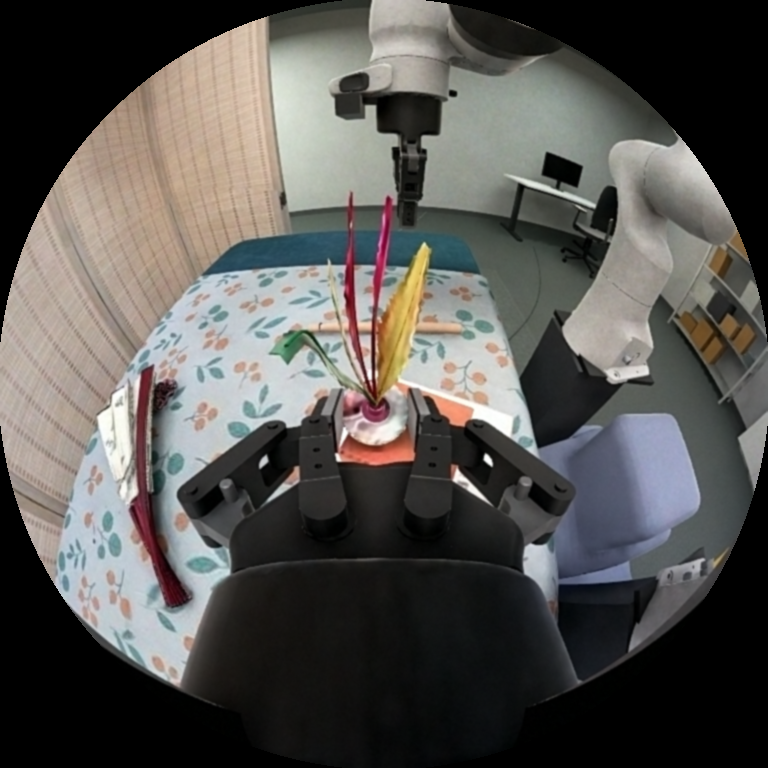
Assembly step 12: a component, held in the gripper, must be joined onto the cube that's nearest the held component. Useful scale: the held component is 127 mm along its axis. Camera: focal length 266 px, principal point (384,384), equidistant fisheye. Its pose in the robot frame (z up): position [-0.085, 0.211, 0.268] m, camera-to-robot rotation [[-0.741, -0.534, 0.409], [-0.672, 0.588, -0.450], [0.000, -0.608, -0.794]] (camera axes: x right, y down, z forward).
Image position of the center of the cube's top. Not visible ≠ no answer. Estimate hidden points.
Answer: (410,429)

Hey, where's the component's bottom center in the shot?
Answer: (377,416)

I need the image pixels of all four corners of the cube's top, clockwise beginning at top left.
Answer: (381,374), (475,407), (447,497), (336,452)

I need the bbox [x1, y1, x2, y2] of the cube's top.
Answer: [336, 374, 475, 497]

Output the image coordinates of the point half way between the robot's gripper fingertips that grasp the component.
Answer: (375,406)

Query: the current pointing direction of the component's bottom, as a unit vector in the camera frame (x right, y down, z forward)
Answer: [-0.02, 0.46, 0.89]

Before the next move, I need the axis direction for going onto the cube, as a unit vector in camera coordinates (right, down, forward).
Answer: [0.00, 0.61, 0.79]

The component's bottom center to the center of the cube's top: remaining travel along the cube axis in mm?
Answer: 10.2 mm

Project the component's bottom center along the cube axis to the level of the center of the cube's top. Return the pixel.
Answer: (377,423)

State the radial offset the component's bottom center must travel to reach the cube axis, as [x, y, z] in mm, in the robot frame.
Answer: [-18.9, -11.4, 0.0]

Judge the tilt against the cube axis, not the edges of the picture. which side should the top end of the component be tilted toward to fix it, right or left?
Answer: left

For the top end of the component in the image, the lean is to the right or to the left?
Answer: right

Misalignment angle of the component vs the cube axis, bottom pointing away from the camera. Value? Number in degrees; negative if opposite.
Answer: 10

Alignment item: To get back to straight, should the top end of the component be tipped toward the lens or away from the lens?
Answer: The top end should be tipped 10° away from the lens.

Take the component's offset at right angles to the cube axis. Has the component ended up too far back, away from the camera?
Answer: Yes

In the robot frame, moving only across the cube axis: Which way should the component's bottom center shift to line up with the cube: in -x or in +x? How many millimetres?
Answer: 18.9 mm -x

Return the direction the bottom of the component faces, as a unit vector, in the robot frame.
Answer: [0.13, -0.12, -0.98]

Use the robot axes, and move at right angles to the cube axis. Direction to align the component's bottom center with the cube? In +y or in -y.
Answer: -y
